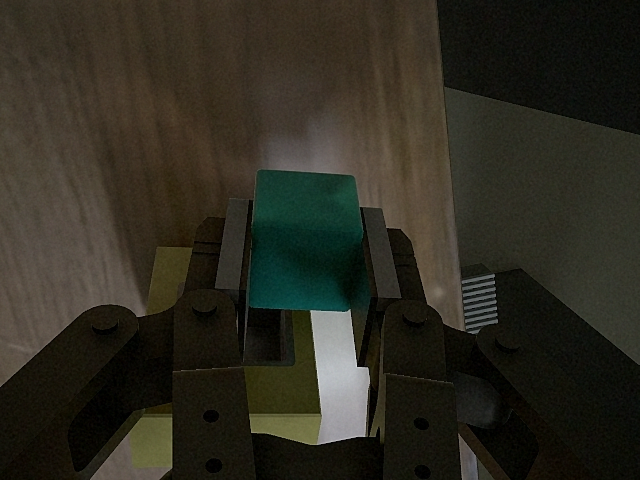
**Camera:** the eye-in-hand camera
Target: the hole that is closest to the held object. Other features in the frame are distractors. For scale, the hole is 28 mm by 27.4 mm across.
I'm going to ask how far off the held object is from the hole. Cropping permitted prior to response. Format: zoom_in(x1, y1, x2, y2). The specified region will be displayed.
zoom_in(120, 80, 490, 450)
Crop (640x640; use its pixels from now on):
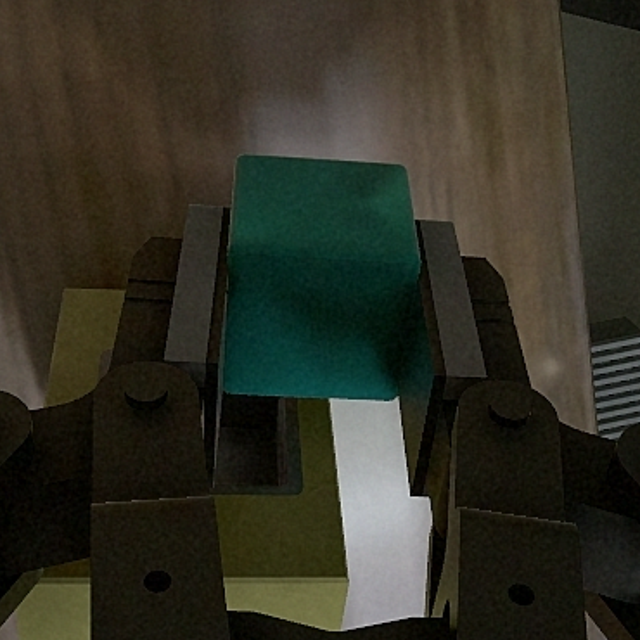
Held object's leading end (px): (309, 345)
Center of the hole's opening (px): (197, 418)
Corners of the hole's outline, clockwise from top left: (112, 357), (282, 361), (290, 485), (98, 483)
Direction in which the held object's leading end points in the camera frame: [-0.10, 0.79, 0.60]
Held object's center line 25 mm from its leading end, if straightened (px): (325, 214)
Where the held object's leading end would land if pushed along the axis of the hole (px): (303, 396)
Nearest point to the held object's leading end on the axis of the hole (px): (199, 365)
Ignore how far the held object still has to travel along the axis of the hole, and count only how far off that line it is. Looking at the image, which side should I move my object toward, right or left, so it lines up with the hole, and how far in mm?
Left, 16.5 mm
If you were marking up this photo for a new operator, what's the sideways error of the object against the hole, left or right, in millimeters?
Right, 16.5 mm
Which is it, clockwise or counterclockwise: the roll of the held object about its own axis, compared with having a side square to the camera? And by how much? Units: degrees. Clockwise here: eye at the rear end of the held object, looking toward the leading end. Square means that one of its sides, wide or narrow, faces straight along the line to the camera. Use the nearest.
Counterclockwise, 4.4°
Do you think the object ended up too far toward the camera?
No
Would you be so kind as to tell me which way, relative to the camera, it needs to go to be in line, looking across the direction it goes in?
Toward the camera
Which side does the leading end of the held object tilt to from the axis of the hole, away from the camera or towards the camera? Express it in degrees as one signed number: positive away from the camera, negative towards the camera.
-0.9
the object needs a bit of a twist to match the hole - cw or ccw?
ccw
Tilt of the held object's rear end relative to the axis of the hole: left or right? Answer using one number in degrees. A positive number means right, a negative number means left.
-0.8
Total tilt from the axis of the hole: 1.2°
